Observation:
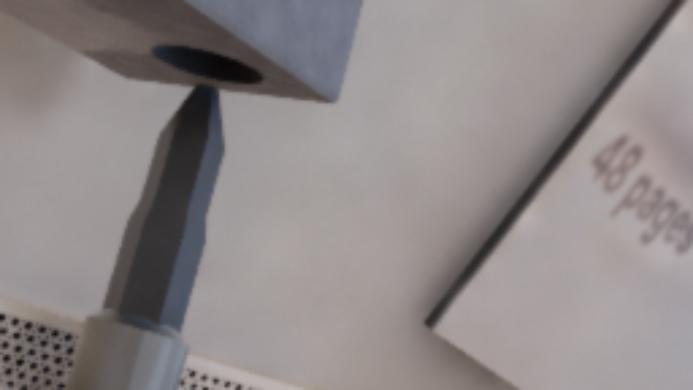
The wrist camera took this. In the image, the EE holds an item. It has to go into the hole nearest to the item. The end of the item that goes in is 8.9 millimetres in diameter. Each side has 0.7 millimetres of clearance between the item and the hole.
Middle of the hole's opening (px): (206, 64)
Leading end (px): (207, 88)
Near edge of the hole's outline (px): (209, 51)
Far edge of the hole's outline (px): (203, 76)
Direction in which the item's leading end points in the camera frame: [0.28, -0.93, 0.23]
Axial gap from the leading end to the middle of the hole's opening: 2.4 mm
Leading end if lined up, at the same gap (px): (199, 90)
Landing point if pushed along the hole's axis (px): (214, 62)
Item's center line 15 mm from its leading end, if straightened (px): (162, 255)

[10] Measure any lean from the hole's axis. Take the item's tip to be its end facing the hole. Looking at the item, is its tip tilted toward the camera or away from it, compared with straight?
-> away

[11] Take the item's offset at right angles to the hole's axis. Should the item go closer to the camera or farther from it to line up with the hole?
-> Farther

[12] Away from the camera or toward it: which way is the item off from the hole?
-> toward
